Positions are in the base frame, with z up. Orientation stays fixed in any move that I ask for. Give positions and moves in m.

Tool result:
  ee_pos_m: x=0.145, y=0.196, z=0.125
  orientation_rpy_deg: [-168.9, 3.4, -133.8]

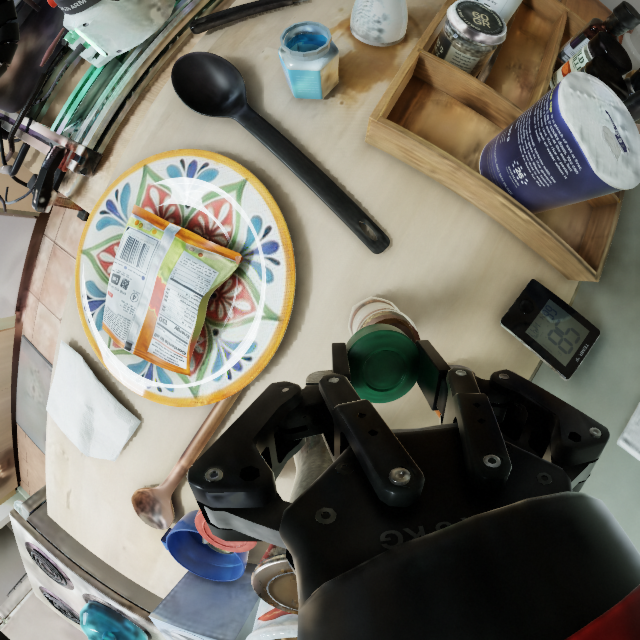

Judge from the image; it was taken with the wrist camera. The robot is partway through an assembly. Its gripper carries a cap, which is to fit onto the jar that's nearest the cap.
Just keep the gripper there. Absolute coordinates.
x=0.145, y=0.196, z=0.125
